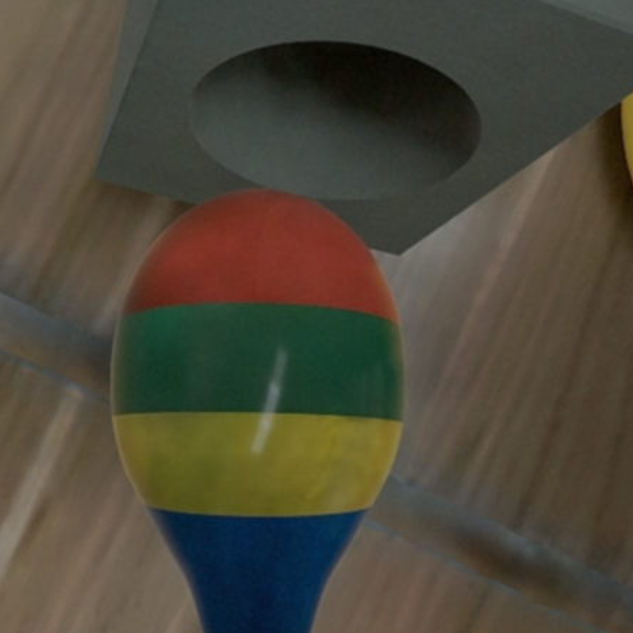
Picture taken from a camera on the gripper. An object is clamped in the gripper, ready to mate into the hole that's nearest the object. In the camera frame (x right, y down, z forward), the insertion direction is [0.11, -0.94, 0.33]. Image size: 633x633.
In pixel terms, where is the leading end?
(259,193)

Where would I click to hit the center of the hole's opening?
(331,132)

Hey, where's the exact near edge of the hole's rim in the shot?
(348,42)

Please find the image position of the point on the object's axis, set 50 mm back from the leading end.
(258,445)

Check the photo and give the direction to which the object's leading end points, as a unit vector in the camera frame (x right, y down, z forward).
[0.00, -0.99, 0.15]

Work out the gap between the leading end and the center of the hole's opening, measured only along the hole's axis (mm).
13.8 mm

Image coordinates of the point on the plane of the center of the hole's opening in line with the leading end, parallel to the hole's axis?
(267,133)

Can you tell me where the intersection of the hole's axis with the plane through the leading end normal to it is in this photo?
(326,193)

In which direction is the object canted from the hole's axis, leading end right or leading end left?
left

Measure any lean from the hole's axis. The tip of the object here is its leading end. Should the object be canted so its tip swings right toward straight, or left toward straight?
Right

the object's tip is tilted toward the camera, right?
yes

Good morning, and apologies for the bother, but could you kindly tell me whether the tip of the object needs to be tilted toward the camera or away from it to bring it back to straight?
Away

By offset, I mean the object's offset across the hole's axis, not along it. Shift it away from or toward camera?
Toward

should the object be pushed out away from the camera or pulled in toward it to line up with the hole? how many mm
pulled in toward the camera, 3.0 mm

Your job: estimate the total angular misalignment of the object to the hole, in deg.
11.9°
